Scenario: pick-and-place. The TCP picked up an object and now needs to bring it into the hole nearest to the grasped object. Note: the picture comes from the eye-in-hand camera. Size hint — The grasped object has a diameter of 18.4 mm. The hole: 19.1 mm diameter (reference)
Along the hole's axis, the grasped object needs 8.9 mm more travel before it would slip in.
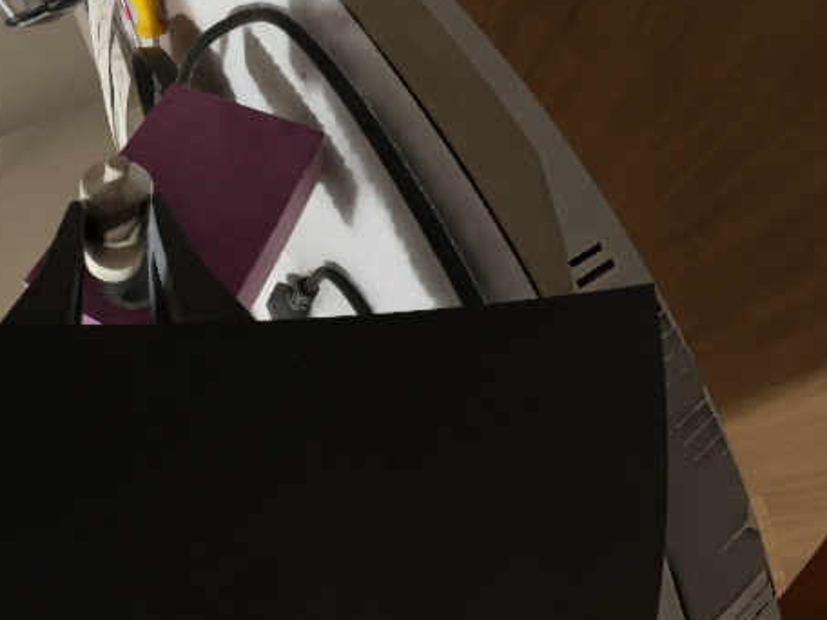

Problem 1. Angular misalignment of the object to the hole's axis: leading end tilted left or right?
Left
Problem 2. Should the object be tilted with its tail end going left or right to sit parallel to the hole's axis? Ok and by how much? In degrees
Left, 15°
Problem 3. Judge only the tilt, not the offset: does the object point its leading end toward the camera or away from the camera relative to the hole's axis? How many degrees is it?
Toward, 4°
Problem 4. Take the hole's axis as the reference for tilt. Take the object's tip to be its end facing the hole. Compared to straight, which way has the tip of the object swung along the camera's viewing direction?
Toward the camera
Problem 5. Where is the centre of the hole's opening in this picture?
(135, 273)
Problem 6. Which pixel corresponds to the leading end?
(112, 261)
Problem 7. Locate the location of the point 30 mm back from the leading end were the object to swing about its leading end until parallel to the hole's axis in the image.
(89, 203)
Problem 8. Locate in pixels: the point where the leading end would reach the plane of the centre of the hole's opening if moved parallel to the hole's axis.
(118, 275)
